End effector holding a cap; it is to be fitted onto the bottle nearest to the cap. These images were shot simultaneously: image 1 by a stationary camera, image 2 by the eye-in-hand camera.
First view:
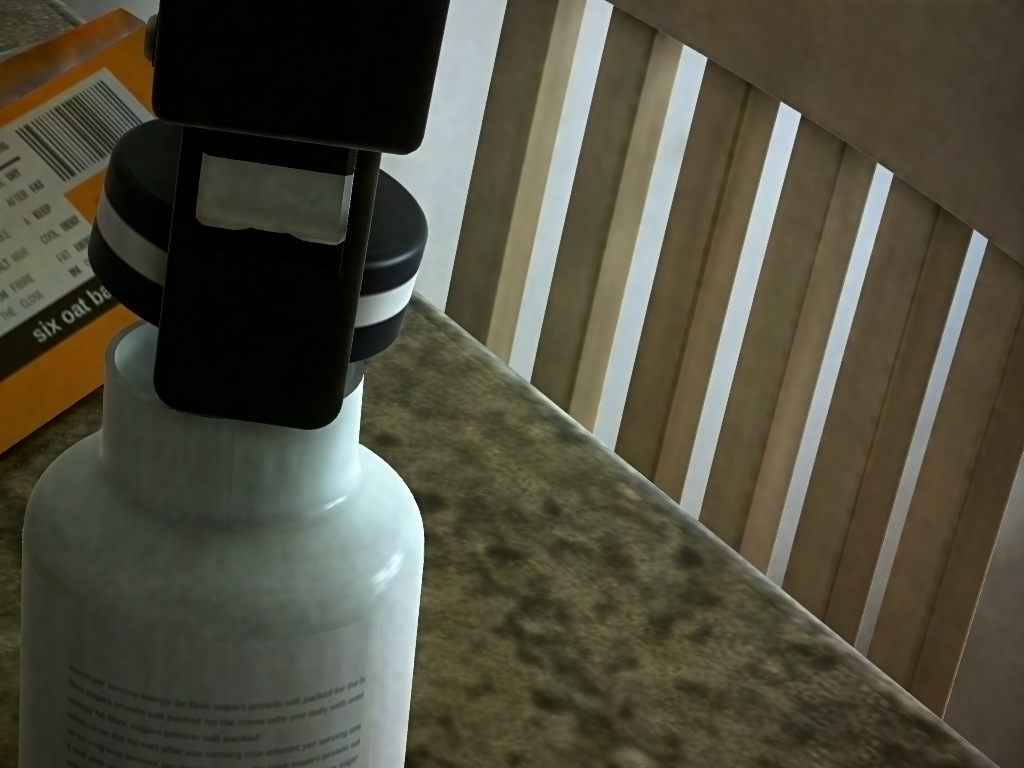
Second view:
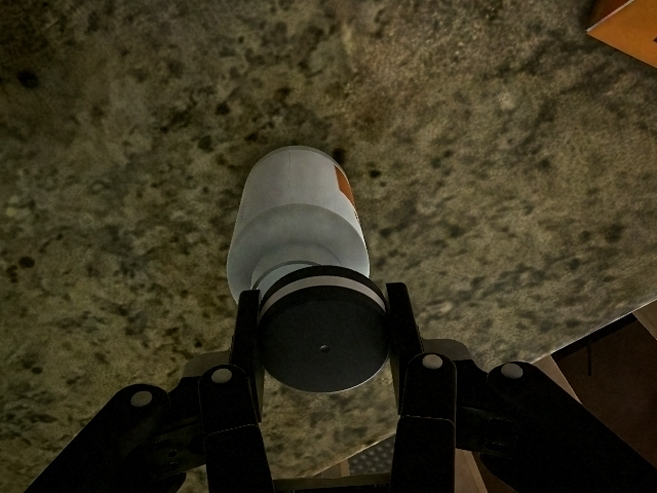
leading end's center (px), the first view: [245, 286]
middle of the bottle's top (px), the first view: [235, 360]
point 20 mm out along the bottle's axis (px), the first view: [243, 209]
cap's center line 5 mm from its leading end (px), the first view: [255, 251]
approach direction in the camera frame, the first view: [-0.10, 0.89, 0.44]
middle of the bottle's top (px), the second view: [298, 305]
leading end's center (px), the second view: [323, 315]
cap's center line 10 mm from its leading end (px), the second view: [324, 338]
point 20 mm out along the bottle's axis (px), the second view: [299, 340]
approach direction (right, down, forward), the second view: [-0.05, -0.41, 0.91]
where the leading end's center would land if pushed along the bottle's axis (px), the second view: [322, 304]
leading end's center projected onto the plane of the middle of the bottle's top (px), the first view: [242, 335]

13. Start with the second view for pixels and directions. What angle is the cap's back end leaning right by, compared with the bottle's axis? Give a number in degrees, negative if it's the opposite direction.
-0.8

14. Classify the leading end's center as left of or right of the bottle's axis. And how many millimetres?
7 mm right

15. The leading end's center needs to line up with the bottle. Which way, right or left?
left

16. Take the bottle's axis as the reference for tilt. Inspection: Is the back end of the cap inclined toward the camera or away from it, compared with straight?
The back end is inclined 10.9° away from the camera.

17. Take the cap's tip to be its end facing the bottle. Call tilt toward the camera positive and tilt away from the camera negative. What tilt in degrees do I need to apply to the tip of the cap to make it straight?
-10.9°

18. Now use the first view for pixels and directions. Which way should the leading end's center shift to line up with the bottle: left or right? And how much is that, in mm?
1 mm left

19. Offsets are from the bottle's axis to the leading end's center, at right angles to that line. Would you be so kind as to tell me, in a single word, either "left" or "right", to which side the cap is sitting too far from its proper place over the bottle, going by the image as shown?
right
